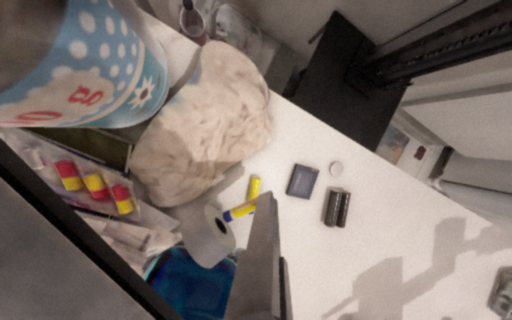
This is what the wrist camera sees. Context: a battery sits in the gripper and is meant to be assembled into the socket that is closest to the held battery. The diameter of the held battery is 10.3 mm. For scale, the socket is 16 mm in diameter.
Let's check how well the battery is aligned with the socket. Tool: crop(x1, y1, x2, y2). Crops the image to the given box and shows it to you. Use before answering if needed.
crop(170, 160, 270, 260)
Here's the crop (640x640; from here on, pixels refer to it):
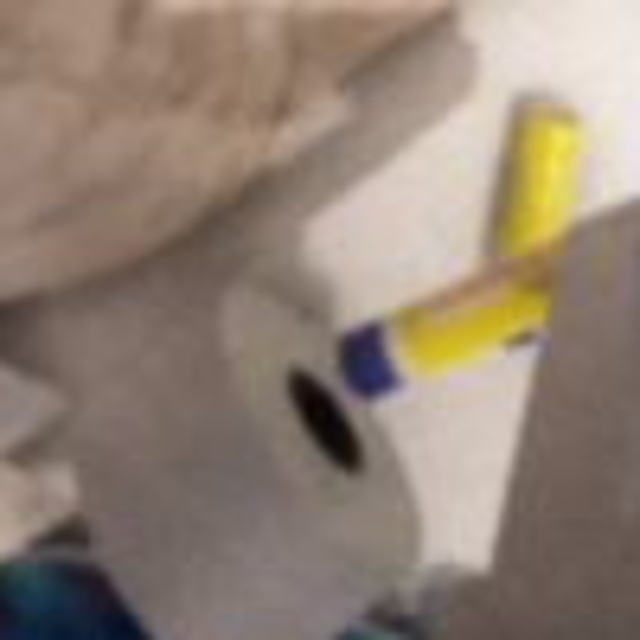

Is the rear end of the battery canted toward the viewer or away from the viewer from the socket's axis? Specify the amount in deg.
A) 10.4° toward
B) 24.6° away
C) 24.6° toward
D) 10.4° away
A

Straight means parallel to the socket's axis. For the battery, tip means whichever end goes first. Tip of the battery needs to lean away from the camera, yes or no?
No

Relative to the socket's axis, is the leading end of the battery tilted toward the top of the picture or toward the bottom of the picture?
Up

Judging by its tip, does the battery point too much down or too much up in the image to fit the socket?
up

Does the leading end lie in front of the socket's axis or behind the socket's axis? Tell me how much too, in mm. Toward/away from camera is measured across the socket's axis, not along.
Unclear from this view: probably between 10.0 mm in front and 2.0 mm behind. A closer look or another angle would help.

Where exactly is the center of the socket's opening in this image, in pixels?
[326, 419]

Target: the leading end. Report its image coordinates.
[346, 371]

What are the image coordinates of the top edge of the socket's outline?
[294, 373]

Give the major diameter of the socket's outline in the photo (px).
113 px

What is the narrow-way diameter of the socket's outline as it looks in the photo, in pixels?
37 px

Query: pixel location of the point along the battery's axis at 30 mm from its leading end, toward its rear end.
[530, 287]

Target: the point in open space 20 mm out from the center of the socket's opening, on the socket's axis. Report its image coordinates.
[437, 332]

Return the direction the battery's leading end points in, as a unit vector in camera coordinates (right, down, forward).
[-0.89, 0.44, 0.13]

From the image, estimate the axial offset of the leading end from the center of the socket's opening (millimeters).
6.7 mm

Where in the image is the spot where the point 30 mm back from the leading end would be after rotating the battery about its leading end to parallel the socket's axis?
[512, 242]

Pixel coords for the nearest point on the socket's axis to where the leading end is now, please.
[363, 390]

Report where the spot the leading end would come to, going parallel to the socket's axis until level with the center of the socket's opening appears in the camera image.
[308, 401]
